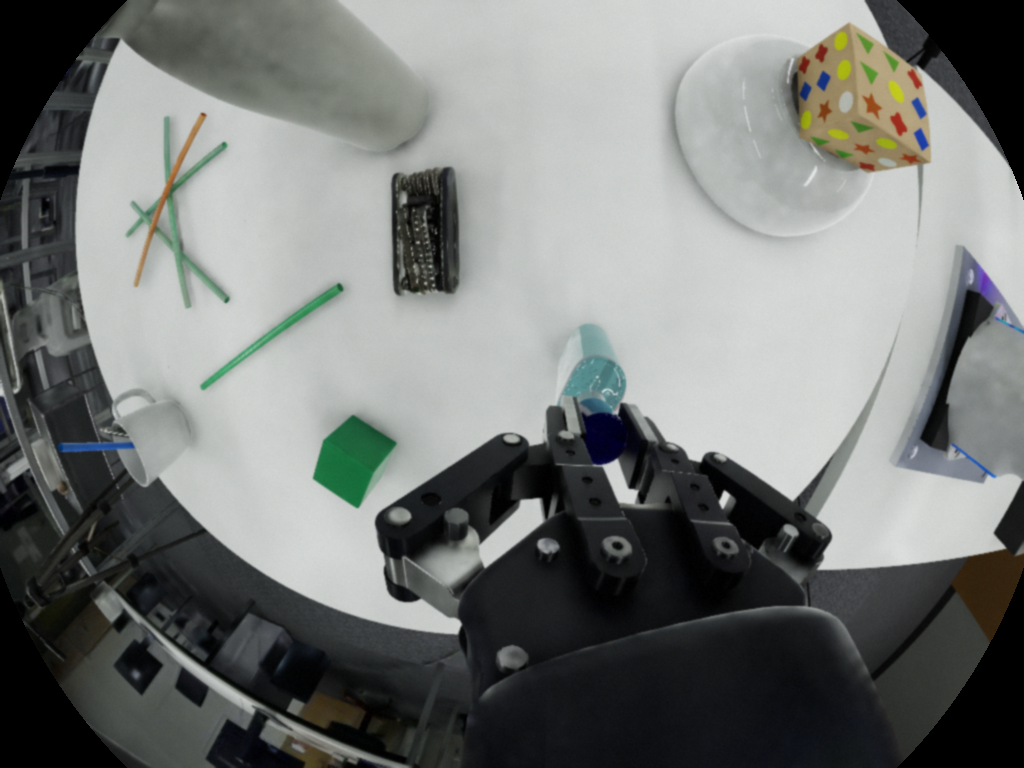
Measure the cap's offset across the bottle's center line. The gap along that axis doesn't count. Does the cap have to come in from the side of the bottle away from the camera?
Yes
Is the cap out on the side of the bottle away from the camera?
Yes
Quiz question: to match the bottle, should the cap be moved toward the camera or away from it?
Toward it
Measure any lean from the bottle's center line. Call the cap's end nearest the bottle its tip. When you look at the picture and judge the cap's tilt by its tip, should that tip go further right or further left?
The tip should go further right.
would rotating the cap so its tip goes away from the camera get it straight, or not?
no
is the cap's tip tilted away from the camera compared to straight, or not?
yes
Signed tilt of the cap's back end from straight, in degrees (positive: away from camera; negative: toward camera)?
-8°
